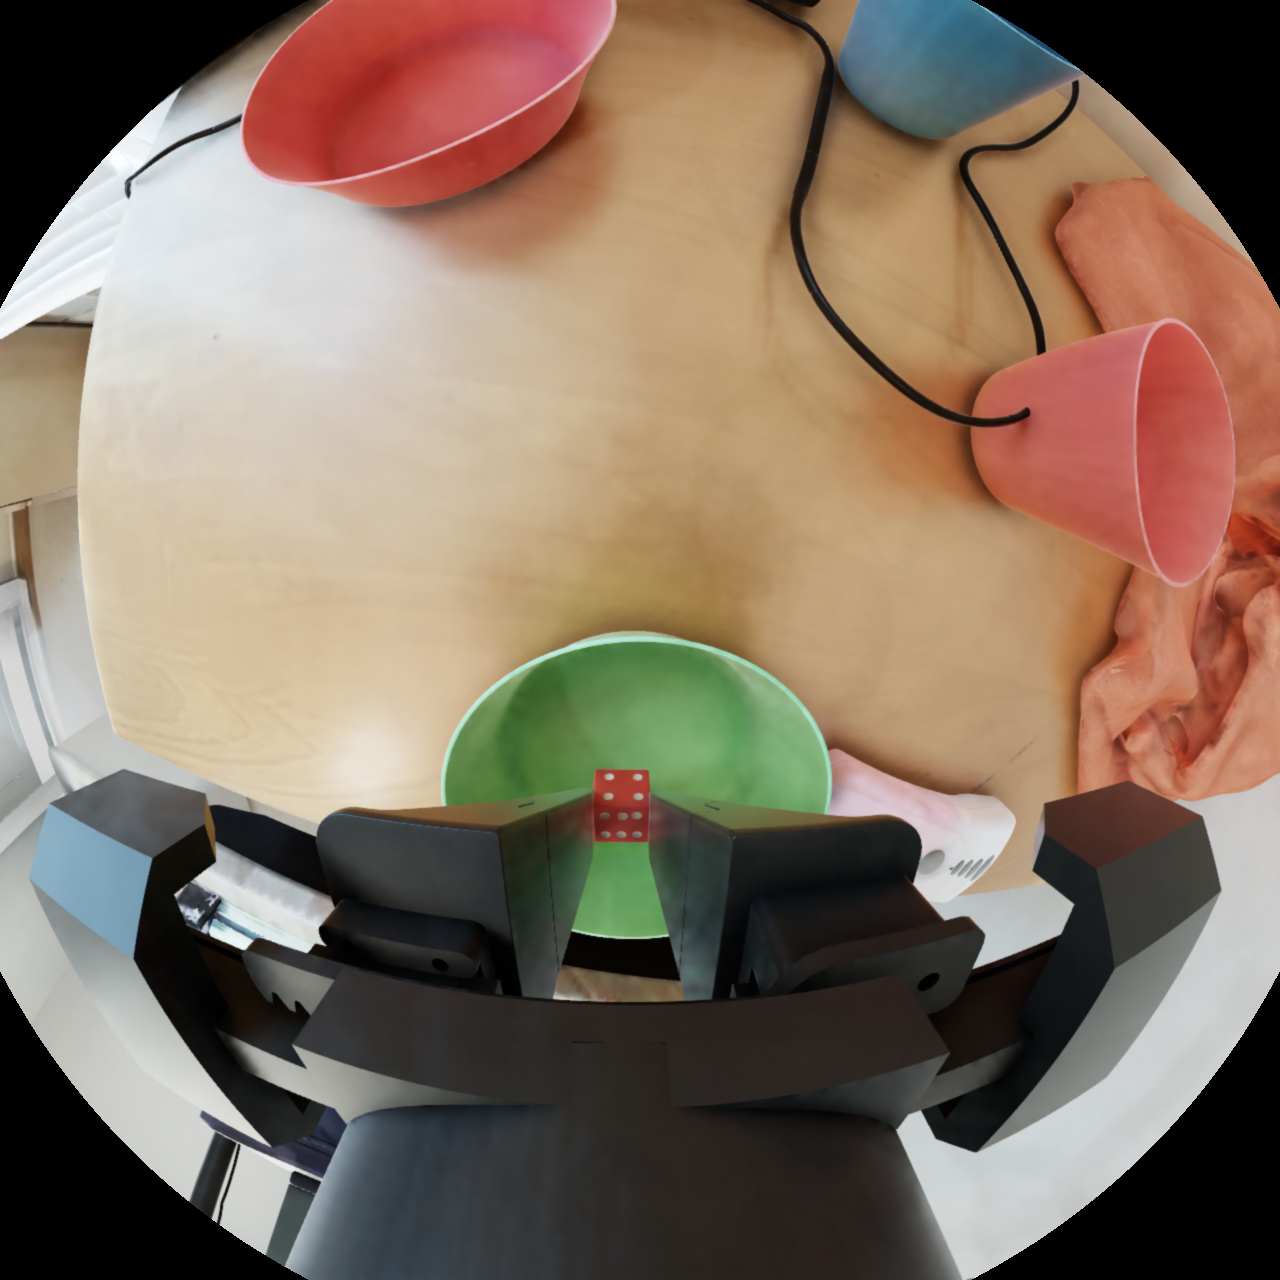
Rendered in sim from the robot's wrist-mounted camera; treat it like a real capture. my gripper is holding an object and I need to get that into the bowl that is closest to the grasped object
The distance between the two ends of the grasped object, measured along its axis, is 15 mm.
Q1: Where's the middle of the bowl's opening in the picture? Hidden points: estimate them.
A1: x=638, y=824

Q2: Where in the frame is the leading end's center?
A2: x=621, y=787

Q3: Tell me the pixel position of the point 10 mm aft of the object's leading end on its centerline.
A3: x=621, y=812

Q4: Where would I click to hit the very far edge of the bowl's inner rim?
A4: x=640, y=936

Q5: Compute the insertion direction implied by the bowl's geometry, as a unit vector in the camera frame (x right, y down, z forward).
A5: [-0.03, -0.35, 0.93]

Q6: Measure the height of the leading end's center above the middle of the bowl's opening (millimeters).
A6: 2 mm

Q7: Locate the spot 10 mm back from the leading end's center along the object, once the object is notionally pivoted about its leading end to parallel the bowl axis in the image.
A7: x=621, y=810

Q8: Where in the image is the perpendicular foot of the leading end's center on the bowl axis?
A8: x=638, y=828

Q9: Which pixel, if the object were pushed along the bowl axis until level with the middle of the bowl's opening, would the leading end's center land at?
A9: x=621, y=783

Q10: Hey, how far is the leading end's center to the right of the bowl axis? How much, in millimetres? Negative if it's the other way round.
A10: -4

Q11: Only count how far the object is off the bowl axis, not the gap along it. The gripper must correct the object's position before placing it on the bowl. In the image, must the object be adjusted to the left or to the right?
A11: To the right

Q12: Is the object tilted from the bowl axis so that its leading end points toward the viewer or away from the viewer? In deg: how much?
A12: toward, 6°

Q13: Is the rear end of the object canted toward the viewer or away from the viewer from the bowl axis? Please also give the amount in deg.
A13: away, 6°

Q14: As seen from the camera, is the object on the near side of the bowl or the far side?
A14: near

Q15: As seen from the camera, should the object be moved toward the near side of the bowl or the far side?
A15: far

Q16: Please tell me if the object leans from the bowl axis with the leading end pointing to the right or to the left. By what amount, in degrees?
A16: right, 1°
